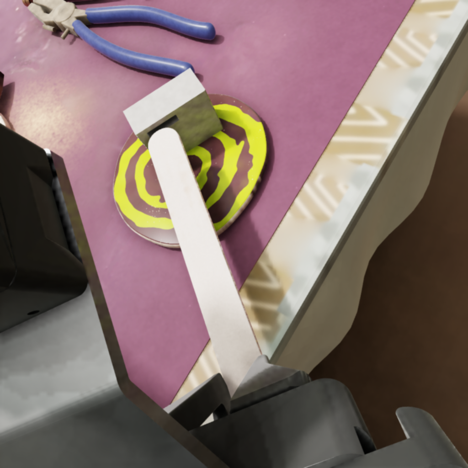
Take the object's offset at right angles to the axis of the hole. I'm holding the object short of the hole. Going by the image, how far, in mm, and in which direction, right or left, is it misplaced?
2.9 mm, left

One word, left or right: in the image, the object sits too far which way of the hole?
left

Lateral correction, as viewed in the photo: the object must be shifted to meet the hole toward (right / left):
Right

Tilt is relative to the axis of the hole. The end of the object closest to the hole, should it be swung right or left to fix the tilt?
It should be swung left.

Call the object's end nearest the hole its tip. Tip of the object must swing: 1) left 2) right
1

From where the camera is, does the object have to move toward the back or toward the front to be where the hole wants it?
back

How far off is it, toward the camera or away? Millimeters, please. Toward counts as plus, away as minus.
+2.0 mm
